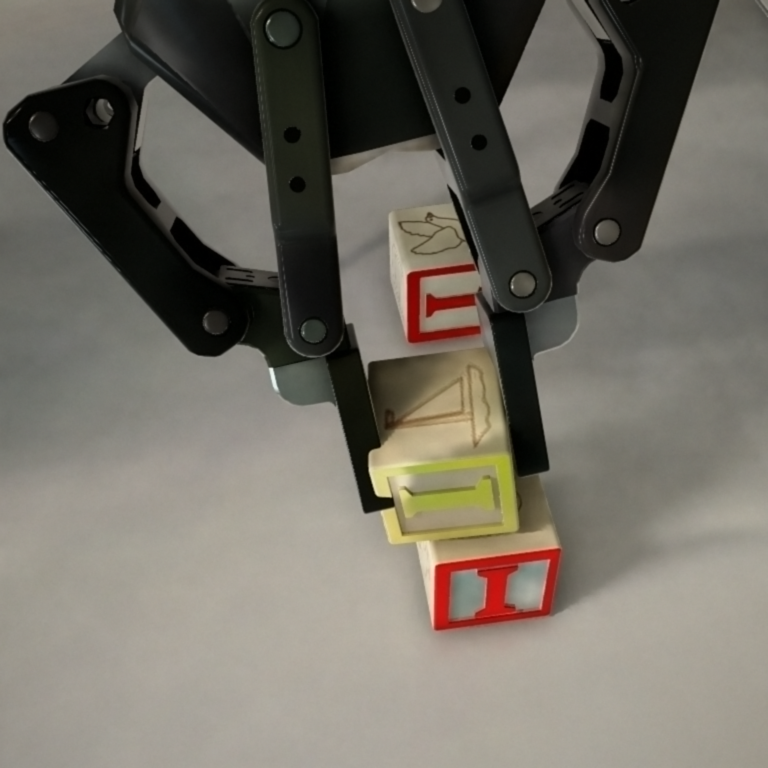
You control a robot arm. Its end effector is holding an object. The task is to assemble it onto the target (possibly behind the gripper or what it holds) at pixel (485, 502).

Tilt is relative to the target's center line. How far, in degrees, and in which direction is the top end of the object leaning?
7° to the left

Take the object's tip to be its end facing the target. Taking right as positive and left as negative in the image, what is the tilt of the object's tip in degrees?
7°

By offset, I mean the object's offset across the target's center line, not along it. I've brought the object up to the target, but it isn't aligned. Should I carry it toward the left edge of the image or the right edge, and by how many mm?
The right edge, 9 mm

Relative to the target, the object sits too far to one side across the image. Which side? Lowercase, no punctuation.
left

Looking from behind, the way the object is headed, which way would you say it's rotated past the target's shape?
Clockwise.

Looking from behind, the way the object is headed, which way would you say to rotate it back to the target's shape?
Counterclockwise.

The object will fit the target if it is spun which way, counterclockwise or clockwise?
counterclockwise

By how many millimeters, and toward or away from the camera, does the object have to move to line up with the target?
3 mm toward the camera.

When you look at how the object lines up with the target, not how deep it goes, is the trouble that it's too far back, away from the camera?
Yes

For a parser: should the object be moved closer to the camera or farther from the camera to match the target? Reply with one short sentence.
It should be moved closer to the camera.

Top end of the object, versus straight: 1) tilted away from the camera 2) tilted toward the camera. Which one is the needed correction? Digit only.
1

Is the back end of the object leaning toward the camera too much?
Yes

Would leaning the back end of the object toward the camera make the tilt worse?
Yes

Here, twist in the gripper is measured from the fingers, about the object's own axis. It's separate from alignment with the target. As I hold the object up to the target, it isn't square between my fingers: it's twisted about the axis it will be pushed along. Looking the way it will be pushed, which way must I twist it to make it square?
Counterclockwise
